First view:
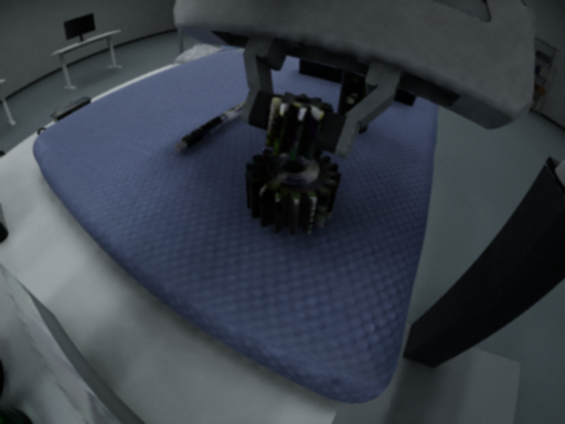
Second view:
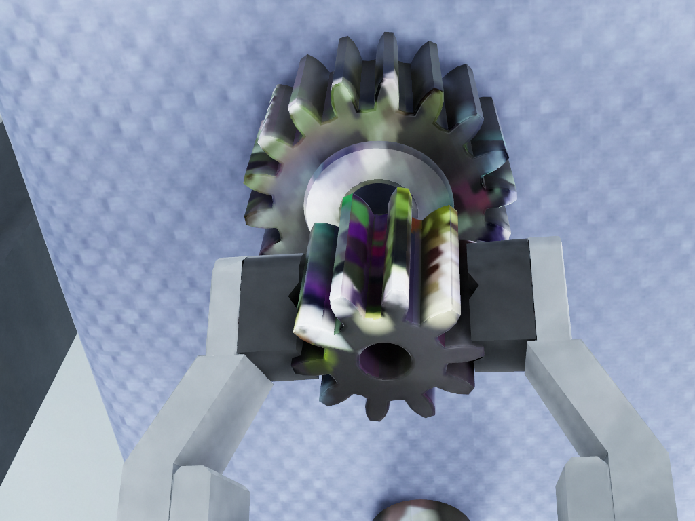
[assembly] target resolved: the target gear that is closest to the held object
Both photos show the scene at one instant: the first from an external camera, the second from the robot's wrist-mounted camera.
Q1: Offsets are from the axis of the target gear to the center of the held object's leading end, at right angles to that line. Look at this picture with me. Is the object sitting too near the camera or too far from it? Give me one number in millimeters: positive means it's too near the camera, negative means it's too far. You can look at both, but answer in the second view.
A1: -3.2 mm
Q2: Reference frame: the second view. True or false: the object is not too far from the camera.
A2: False
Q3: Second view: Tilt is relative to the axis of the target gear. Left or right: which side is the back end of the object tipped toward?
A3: Left
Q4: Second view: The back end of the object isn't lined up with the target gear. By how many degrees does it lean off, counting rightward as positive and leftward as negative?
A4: -2°
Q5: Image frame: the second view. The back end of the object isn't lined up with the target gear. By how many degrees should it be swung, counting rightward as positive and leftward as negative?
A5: +2°
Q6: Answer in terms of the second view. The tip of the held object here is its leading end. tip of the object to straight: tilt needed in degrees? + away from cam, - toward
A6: +8°
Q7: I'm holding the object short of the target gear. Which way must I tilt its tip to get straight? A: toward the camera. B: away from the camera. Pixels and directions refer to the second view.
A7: B
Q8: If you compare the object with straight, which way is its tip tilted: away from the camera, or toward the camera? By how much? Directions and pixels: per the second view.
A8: Toward the camera, 8 degrees
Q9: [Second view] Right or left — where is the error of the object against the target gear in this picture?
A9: Right
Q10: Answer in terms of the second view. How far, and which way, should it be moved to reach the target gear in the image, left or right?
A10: 2.4 mm left
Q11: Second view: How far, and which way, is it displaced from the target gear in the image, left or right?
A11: 2.4 mm right
